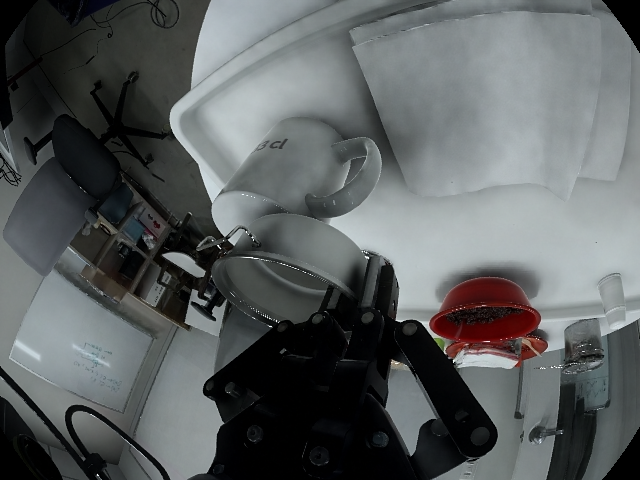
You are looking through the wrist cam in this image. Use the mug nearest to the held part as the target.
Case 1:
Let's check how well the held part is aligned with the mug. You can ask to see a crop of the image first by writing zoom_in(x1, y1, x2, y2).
zoom_in(140, 90, 470, 420)
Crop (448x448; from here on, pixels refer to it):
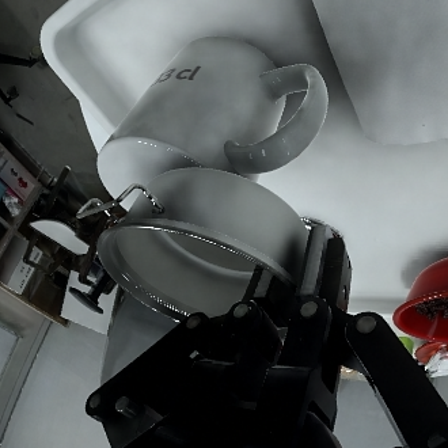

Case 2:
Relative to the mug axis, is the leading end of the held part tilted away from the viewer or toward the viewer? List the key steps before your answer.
If it were straight, the held part would be seen about 62° from end-on
It's seen about 57° from end-on
Its rear end leans 62 - 57 = 5° toward the viewer, so its leading end points away from the viewer
Answer: away

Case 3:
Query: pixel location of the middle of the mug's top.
[165, 199]

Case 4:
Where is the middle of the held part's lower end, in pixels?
[224, 229]

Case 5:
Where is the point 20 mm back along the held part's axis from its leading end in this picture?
[211, 262]

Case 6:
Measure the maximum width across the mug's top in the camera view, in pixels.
159 px

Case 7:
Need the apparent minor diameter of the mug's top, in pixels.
78 px

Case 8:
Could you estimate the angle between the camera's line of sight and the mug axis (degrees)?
62°

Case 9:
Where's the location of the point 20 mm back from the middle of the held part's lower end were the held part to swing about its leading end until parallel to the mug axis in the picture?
[211, 264]

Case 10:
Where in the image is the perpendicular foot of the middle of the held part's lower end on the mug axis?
[162, 204]

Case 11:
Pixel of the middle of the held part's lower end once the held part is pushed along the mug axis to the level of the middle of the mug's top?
[226, 223]

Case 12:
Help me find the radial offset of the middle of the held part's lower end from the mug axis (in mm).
33.9 mm
